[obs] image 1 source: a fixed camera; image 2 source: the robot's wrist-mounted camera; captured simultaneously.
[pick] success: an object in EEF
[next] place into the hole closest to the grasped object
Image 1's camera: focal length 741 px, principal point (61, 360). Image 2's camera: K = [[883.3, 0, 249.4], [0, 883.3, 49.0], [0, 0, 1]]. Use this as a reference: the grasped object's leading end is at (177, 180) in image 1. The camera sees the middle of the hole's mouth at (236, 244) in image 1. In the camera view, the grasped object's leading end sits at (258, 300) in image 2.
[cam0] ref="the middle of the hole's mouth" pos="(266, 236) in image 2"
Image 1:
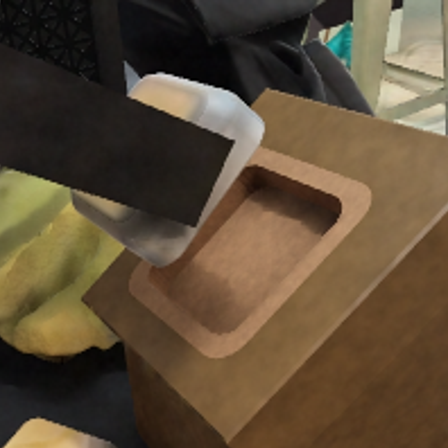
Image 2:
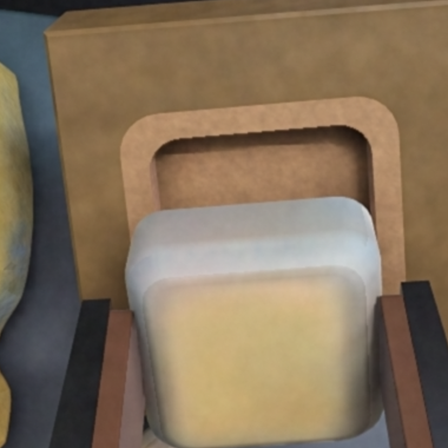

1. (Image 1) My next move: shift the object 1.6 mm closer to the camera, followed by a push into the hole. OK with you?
Not yet. Tilt the object's back end 8 degrees right, pivoting on its leading end. Then make that move, and guide it straight in.
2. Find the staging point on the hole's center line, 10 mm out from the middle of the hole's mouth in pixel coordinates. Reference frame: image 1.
(211, 217)
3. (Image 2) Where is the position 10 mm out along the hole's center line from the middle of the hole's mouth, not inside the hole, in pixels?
(267, 263)
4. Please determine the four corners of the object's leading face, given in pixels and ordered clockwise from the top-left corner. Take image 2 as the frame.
(128, 208), (370, 190), (377, 384), (157, 399)
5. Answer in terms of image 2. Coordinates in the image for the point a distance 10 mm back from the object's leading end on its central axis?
(259, 346)
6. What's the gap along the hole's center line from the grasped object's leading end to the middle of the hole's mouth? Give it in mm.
21.8 mm
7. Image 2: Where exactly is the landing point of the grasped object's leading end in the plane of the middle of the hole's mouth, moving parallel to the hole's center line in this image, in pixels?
(257, 236)
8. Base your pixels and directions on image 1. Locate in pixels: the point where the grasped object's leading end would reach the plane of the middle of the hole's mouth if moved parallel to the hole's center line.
(232, 241)
